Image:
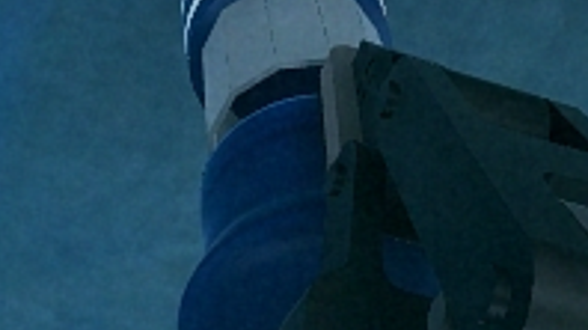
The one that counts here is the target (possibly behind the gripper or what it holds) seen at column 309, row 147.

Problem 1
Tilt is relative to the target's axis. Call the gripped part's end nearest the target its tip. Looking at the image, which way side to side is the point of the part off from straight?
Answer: Right

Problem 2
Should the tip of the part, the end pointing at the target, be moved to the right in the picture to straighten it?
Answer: No

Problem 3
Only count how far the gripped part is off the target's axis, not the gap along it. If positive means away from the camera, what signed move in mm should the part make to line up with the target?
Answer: -5 mm

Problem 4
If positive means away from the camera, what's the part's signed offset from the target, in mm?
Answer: +5 mm

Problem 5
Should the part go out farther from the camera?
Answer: No
